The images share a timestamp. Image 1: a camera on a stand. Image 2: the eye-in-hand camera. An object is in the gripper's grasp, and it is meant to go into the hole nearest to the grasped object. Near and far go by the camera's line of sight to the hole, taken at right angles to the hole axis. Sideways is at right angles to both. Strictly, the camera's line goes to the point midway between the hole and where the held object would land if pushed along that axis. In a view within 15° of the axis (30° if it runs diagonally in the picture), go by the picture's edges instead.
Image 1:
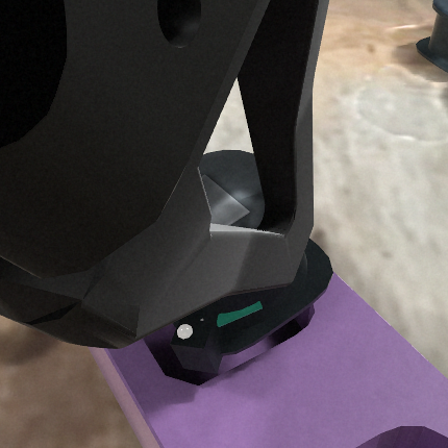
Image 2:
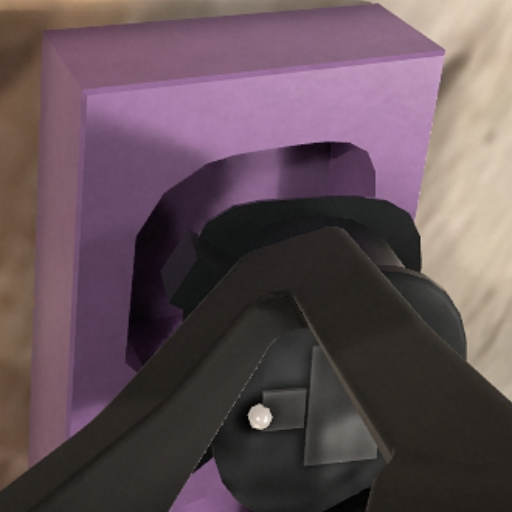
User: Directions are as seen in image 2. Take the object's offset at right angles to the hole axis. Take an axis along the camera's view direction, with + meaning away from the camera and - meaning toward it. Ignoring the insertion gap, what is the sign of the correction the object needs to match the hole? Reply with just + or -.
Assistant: -

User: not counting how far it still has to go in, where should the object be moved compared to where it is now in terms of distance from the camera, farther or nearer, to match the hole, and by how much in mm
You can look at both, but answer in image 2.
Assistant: nearer, 4.1 mm

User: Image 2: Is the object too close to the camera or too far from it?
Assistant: Too far

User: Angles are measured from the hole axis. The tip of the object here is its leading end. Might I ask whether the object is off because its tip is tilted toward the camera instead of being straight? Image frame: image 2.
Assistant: No

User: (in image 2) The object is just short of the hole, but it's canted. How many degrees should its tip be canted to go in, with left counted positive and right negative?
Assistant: +7°
